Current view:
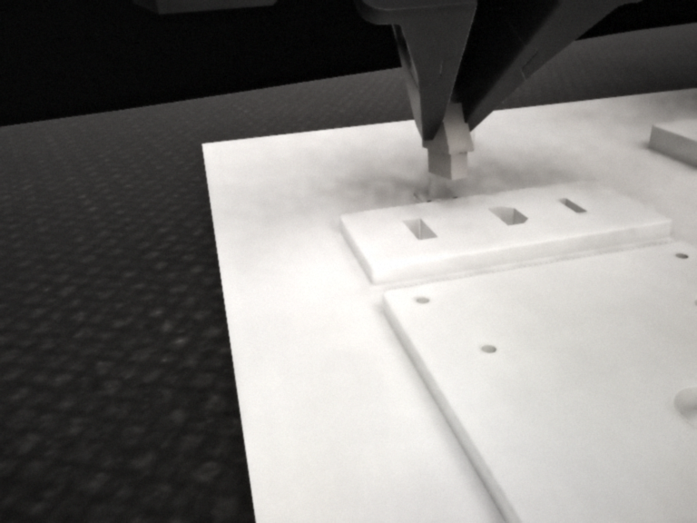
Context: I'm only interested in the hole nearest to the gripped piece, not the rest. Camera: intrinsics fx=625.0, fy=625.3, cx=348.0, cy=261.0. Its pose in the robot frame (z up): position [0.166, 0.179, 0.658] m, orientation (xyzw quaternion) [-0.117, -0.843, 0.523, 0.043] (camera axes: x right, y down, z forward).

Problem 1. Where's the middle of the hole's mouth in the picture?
(419, 228)
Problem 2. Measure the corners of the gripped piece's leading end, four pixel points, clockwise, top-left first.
(428, 172), (443, 169), (468, 177), (451, 180)
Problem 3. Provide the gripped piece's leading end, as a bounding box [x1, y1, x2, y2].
[428, 169, 468, 180]
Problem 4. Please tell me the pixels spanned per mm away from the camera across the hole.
1.1
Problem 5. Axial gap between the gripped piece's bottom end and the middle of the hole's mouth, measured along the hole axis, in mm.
19.6 mm
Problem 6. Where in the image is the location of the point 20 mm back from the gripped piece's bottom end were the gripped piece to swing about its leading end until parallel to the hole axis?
(448, 120)
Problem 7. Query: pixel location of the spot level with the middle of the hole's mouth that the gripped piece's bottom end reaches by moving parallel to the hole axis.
(446, 223)
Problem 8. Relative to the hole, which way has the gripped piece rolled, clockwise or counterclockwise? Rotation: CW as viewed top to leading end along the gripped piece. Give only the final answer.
Counterclockwise
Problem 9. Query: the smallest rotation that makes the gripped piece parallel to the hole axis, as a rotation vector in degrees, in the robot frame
[-8, 0, 0]
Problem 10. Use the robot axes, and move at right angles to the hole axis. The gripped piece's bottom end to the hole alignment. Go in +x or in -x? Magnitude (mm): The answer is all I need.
+x, 11.1 mm
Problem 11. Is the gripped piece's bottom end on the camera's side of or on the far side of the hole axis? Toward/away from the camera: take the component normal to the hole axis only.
Far side
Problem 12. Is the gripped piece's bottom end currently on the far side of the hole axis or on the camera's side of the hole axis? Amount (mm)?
Far side, 4.3 mm
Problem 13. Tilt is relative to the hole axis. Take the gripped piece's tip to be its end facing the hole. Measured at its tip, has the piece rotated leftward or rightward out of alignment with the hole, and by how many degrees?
Rightward, 3.0°
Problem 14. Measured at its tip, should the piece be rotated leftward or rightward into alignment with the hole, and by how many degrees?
Leftward, 3.0°
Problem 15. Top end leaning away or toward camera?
away
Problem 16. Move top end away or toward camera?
toward
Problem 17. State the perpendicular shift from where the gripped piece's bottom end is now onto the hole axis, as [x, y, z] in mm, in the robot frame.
[11.1, 0.4, 0.0]
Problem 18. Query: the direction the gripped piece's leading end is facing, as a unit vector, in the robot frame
[0.00, 0.14, -0.99]
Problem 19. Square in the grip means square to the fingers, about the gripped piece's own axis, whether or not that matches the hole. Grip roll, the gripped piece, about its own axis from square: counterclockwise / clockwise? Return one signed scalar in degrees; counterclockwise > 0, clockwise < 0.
+7.0
